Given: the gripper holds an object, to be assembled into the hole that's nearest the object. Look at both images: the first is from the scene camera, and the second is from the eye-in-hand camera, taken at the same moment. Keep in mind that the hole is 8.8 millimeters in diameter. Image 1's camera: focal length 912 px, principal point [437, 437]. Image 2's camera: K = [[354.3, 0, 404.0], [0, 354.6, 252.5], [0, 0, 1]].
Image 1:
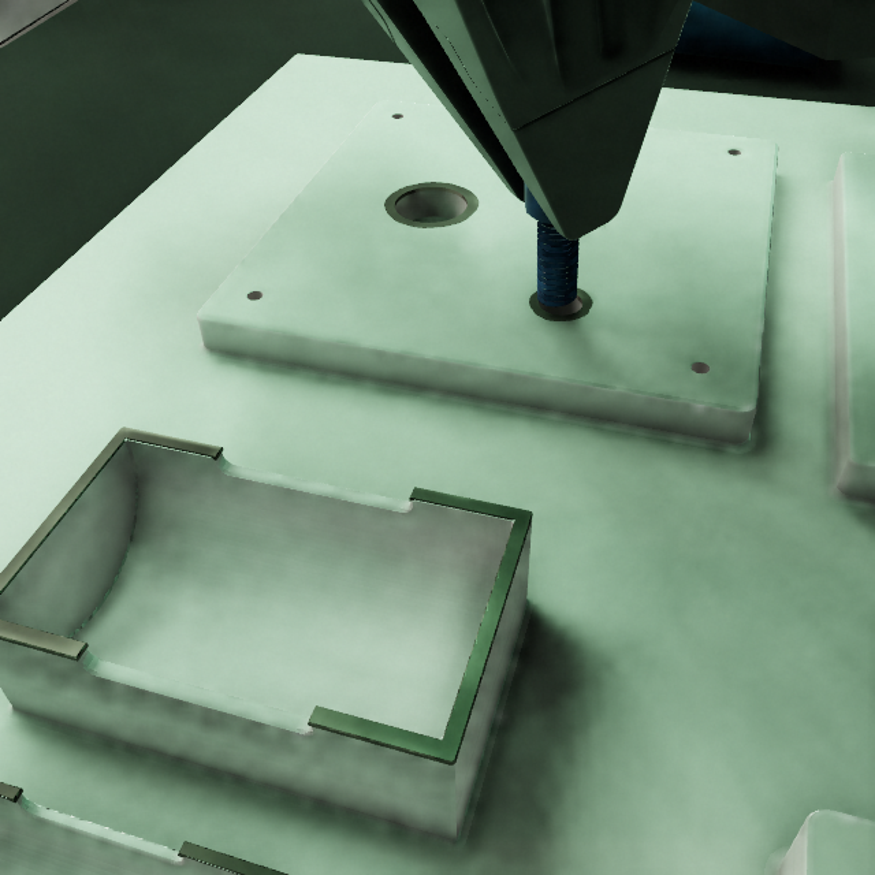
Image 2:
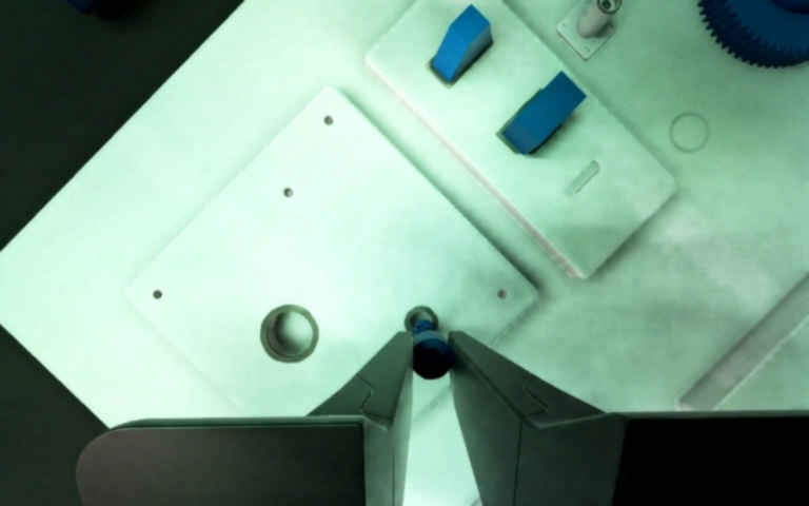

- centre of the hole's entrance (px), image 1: [560, 302]
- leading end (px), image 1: [556, 295]
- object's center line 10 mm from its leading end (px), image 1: [557, 252]
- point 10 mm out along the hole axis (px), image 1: [563, 259]
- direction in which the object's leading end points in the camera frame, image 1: [0.07, 0.70, 0.71]
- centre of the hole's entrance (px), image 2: [421, 323]
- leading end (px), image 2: [424, 329]
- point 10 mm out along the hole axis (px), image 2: [422, 329]
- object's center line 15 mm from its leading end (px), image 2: [427, 344]
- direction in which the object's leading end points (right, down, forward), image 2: [-0.02, -0.09, 1.00]
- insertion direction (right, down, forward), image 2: [0.00, -0.03, 1.00]
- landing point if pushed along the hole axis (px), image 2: [423, 327]
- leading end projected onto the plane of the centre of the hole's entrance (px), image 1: [556, 307]
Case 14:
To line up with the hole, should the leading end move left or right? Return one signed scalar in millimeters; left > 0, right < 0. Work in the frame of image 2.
1.0
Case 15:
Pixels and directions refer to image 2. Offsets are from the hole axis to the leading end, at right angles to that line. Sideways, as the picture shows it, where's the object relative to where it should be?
Too far right
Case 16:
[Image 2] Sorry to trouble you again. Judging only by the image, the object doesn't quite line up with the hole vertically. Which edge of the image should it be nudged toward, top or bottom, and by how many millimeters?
Top, 1.7 mm
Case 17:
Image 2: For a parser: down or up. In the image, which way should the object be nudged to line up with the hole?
up
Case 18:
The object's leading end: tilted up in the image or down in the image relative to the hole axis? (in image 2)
up
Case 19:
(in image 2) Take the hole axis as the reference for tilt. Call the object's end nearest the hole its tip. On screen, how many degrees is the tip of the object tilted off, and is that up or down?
3.6°, up
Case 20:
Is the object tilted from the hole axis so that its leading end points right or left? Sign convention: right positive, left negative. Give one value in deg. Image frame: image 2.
-0.8
